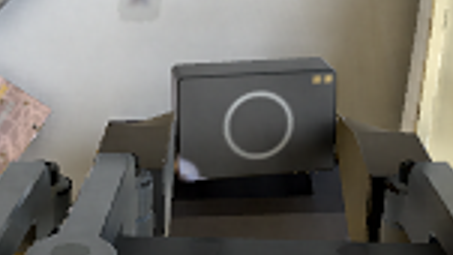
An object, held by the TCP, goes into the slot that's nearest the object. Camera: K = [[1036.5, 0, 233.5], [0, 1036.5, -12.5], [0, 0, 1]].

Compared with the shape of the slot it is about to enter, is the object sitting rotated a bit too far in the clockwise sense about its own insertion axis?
No
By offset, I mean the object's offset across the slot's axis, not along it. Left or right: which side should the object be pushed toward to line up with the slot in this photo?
left
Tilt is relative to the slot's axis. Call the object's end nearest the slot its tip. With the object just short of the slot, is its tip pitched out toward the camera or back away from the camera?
Out toward the camera
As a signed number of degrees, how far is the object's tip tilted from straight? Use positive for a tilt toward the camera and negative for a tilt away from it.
+4°
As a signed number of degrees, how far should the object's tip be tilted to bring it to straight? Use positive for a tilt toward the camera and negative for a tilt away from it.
-4°
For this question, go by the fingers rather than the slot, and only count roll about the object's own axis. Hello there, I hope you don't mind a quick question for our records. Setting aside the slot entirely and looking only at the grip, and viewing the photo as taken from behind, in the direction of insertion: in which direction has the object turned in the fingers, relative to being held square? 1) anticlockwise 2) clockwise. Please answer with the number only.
1
